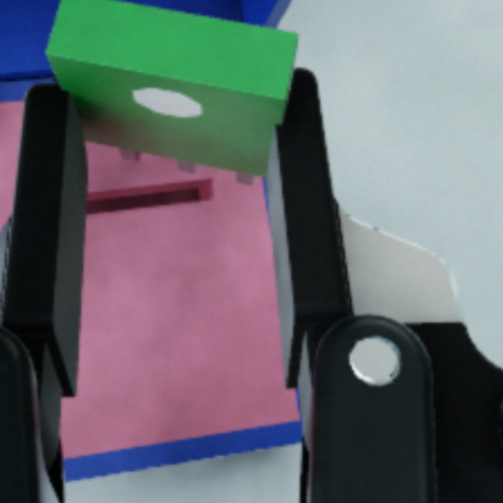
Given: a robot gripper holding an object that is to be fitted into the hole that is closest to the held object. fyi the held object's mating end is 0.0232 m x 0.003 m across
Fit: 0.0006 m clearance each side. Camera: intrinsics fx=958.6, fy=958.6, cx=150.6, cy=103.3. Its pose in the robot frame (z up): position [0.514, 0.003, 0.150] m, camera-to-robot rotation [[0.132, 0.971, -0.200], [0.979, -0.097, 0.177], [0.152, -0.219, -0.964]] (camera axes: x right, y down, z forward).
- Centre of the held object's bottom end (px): (189,170)
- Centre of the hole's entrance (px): (149,196)
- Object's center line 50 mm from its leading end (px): (172,56)
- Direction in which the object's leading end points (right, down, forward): [0.08, 0.35, 0.93]
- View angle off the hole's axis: 11°
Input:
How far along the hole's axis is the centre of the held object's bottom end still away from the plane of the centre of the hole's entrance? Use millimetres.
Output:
Can't tell exactly from nearly end-on: probably 10 to 29 mm. A look from the side would help.
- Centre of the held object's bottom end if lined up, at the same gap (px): (161,186)
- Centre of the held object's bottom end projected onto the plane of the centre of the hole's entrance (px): (176,181)
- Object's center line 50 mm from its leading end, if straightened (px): (266,109)
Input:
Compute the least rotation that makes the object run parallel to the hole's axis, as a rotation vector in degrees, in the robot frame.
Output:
[-12, 10, 0]
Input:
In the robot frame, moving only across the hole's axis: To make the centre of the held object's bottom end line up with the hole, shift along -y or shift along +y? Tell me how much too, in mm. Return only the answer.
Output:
-y, 5.4 mm
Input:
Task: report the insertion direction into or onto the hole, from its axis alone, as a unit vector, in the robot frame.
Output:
[0.00, 0.00, -1.00]
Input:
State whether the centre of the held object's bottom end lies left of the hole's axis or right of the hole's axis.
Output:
Right
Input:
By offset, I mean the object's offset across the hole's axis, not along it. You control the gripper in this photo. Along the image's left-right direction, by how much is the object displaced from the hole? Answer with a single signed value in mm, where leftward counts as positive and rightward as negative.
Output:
-5.1 mm
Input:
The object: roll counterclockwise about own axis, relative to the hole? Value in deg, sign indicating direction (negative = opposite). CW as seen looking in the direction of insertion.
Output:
-21
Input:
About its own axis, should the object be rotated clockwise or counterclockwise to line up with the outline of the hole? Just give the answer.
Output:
Counterclockwise
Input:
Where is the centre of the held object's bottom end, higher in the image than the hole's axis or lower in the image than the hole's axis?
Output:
Higher
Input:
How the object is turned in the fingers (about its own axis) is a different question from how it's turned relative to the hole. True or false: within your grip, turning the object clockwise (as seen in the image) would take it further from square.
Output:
True
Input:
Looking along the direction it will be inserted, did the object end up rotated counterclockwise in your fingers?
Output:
No
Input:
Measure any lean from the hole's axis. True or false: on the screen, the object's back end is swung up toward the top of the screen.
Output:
True
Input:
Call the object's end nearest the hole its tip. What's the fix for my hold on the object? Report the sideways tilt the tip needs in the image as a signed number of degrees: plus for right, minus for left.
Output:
-13°
